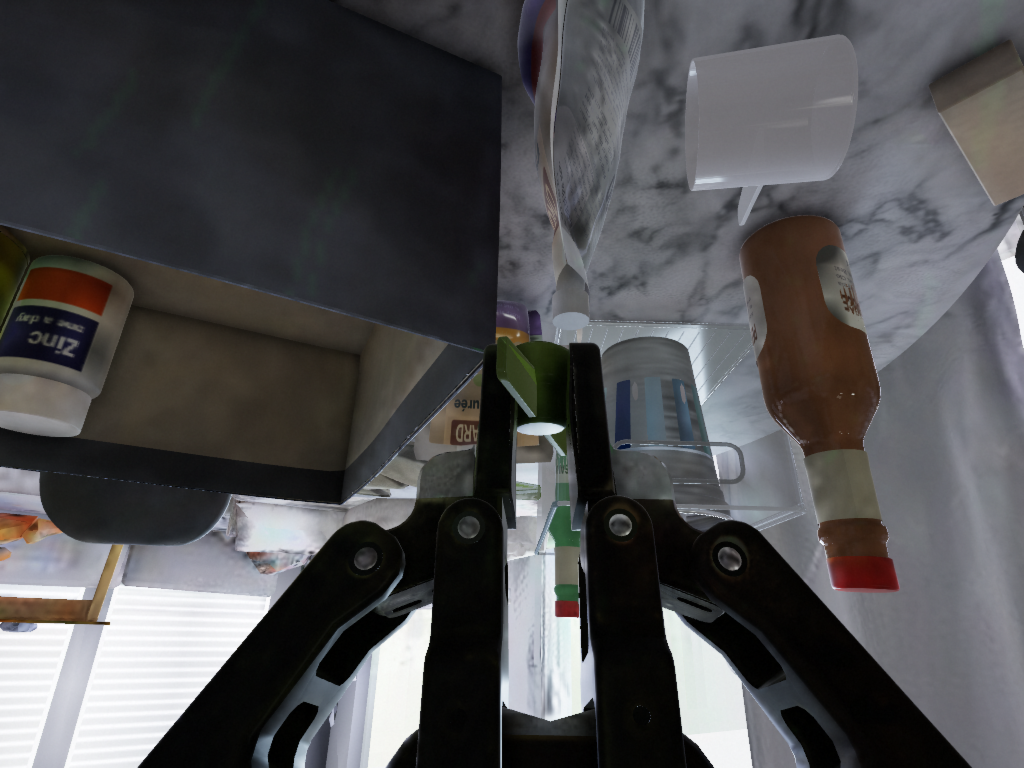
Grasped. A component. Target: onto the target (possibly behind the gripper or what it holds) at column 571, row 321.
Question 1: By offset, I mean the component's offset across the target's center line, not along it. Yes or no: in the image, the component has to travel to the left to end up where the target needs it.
No

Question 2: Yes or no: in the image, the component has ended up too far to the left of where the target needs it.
Yes

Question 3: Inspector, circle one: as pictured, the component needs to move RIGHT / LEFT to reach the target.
Right

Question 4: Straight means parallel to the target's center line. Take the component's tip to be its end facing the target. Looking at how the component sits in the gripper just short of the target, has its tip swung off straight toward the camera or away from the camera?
Its tip has swung 2° toward the camera.

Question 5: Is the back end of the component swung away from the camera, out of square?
Yes

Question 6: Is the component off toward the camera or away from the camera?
toward the camera

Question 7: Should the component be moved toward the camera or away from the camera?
away from the camera
